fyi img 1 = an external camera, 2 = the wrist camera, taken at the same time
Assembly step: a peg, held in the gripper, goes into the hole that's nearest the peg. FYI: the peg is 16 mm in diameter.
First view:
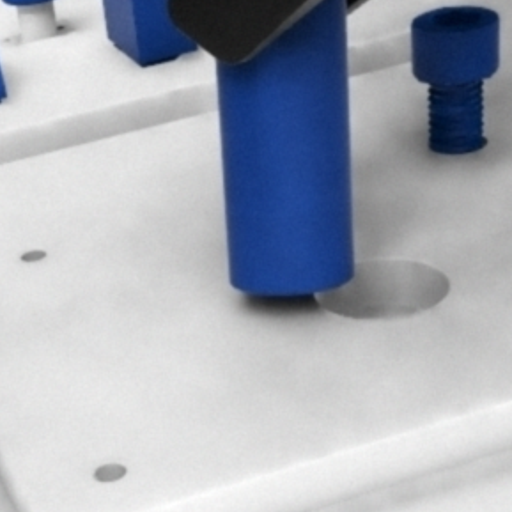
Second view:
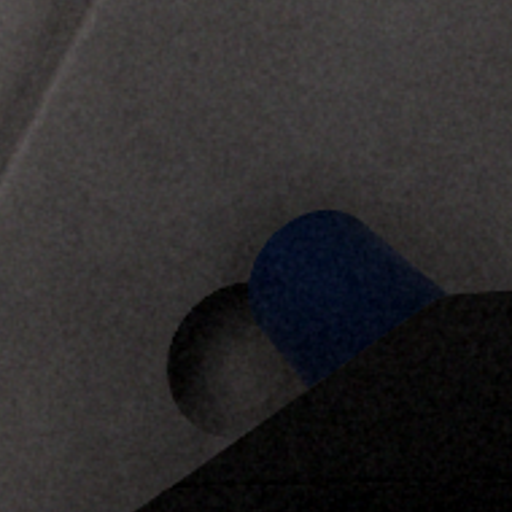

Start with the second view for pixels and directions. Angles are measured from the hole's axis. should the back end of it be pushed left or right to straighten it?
left

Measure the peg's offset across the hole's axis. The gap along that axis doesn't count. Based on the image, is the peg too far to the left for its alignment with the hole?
No

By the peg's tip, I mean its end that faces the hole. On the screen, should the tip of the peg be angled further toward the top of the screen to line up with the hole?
No

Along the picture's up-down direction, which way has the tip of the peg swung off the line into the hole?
Upward

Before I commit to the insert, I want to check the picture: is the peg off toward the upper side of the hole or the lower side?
It's off toward the upper side in the picture.

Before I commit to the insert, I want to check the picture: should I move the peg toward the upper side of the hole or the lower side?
Move it toward the lower side in the picture.
